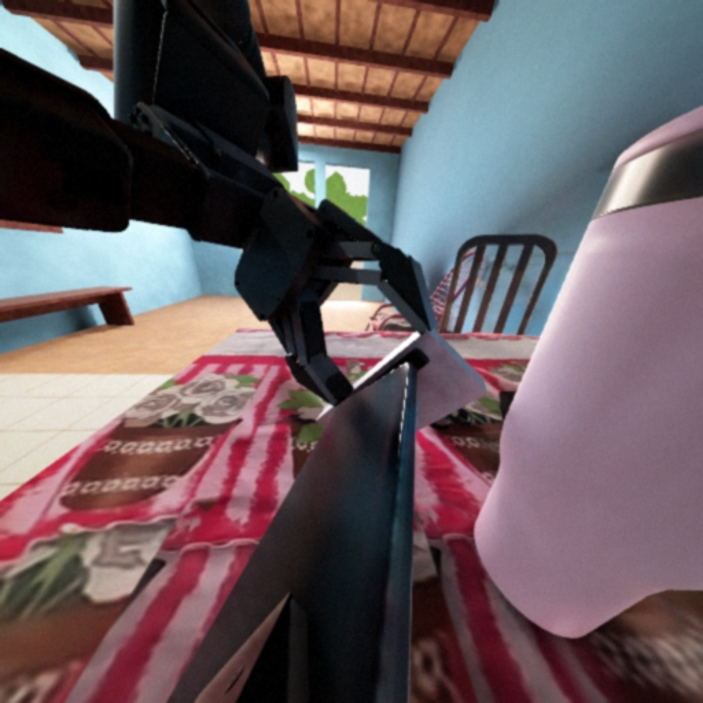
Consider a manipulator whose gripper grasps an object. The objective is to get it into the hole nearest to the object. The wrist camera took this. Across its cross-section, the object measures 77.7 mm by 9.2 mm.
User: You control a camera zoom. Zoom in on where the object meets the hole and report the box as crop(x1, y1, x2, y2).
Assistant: crop(180, 280, 590, 690)
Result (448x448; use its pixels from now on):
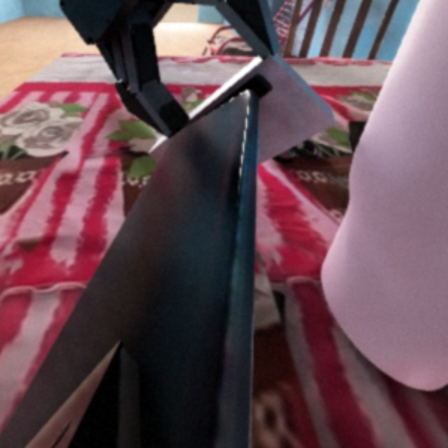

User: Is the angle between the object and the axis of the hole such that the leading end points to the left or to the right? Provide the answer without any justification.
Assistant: Left

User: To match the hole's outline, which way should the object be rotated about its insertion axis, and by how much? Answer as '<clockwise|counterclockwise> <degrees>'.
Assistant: counterclockwise 7

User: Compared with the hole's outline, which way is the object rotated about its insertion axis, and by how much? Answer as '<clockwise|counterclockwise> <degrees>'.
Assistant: clockwise 7

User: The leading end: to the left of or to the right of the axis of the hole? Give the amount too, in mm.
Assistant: Left, 4.7 mm
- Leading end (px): [212, 116]
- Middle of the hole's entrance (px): [220, 115]
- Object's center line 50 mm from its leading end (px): [195, 162]
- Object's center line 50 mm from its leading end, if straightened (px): [189, 161]
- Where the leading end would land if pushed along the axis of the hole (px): [214, 113]
